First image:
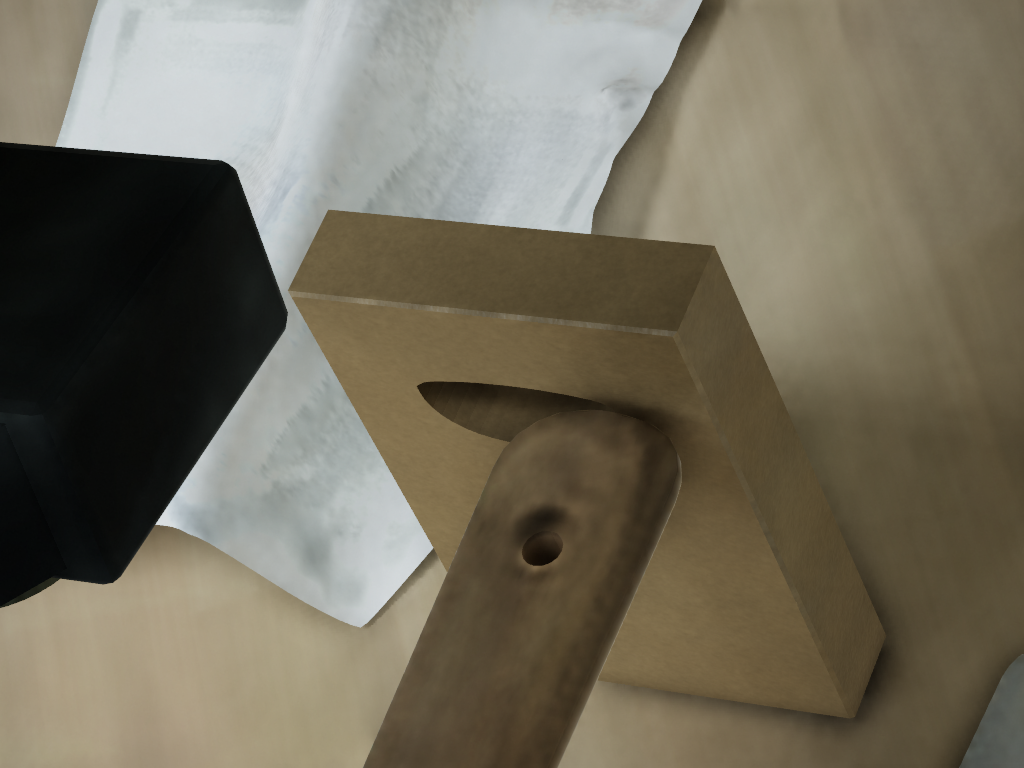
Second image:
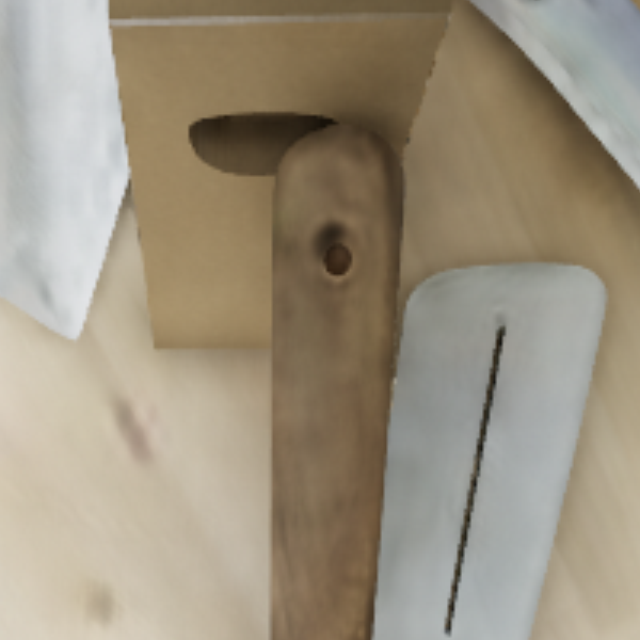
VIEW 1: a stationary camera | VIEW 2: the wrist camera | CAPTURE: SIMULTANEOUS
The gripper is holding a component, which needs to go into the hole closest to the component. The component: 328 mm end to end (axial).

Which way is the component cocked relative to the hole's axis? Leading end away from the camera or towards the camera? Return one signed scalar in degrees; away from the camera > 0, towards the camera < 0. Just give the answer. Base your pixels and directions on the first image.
1

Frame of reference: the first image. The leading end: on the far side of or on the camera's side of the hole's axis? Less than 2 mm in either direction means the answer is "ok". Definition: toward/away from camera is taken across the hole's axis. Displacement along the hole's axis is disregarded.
camera's side

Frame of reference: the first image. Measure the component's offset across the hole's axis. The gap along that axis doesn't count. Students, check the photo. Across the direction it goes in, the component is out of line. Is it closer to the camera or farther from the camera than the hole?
Closer
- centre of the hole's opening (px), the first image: (523, 416)
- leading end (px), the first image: (614, 431)
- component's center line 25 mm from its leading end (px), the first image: (551, 574)
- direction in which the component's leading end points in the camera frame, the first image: [0.36, -0.78, 0.52]
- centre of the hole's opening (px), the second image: (262, 145)
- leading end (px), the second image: (338, 147)
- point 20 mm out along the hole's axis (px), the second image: (259, 253)
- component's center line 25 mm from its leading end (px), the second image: (332, 282)
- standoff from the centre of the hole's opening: 2.2 mm
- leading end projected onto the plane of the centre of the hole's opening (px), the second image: (338, 135)
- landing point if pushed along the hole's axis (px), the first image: (620, 419)

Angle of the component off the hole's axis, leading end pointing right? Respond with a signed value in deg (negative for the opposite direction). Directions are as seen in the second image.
0
